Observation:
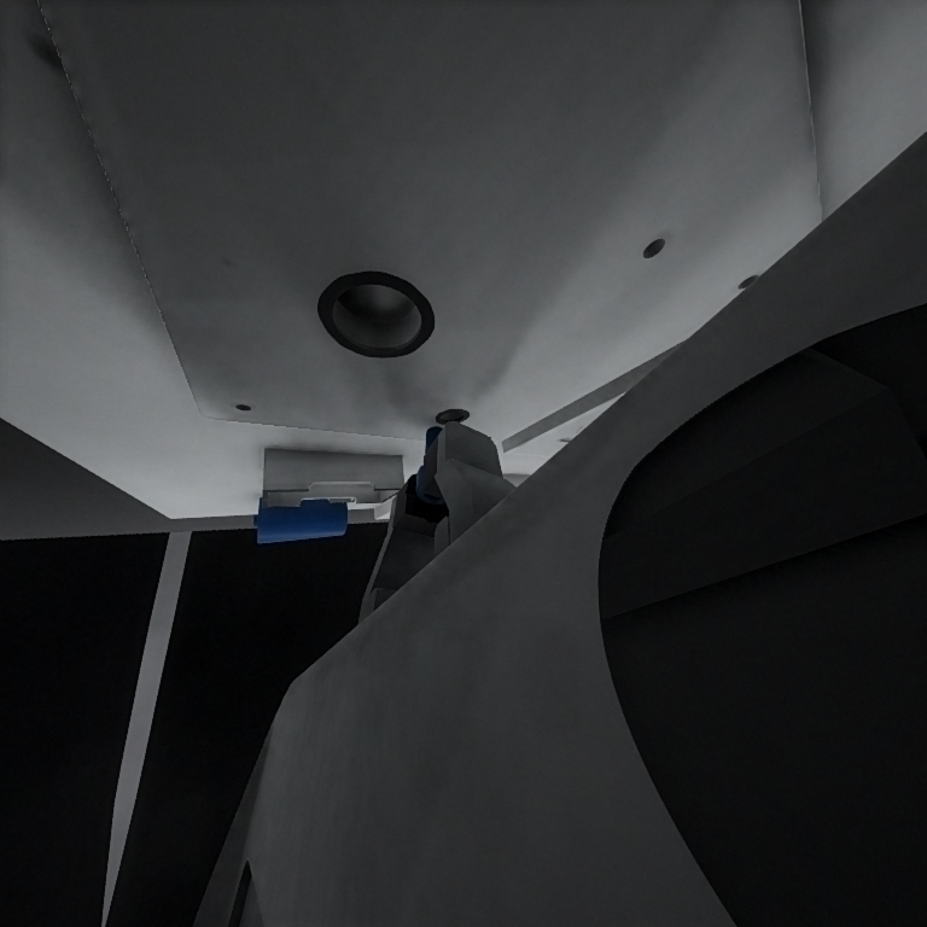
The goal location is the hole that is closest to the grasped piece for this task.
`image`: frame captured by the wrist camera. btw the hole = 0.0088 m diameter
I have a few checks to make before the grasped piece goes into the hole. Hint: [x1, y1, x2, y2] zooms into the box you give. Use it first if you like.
[380, 360, 510, 490]
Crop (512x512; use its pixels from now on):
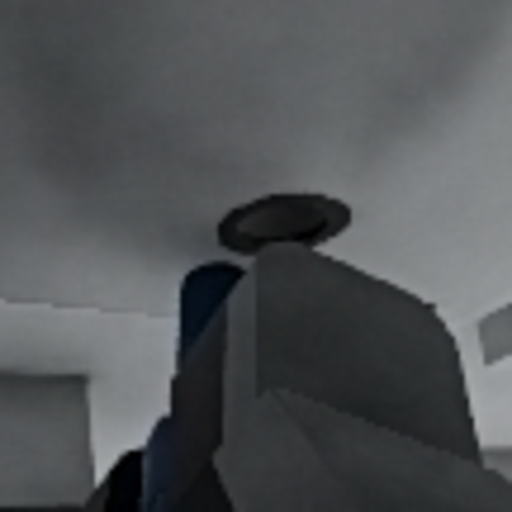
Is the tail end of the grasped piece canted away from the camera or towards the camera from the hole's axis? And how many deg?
28° towards
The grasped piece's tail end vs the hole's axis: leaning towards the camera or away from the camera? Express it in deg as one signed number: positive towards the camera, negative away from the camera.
28
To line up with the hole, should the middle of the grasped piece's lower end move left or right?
right
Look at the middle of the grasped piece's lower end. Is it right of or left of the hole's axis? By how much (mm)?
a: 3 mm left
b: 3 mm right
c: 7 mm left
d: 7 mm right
c
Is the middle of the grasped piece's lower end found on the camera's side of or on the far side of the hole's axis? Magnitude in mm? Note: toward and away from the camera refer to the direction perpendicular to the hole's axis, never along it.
5 mm to the far side
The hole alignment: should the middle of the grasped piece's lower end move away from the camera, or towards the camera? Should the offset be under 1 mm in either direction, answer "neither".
towards
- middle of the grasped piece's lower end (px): [221, 293]
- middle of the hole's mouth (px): [283, 225]
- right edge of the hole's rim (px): [329, 219]
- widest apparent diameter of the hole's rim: 93 px
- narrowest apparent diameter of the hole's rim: 41 px
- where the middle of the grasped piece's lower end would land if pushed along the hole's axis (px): [217, 257]
